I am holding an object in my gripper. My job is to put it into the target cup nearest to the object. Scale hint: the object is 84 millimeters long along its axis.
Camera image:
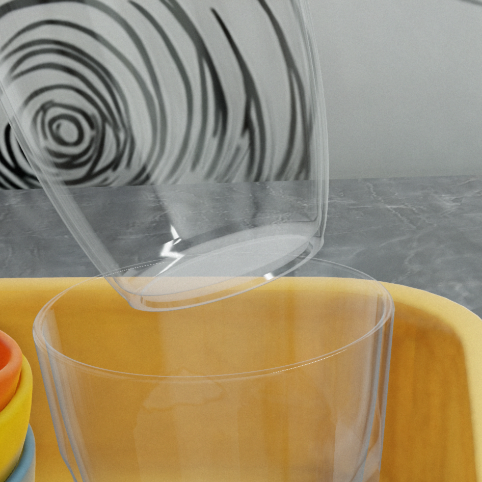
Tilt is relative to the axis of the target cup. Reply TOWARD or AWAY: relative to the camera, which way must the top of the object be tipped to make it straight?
TOWARD

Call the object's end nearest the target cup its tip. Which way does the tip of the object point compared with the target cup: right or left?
Right

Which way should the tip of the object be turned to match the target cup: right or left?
Left

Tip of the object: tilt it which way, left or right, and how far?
14° to the left

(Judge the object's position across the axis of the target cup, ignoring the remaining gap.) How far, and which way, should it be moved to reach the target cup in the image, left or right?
3.6 mm left

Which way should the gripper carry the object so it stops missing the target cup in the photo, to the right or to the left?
It should carry it to the left.
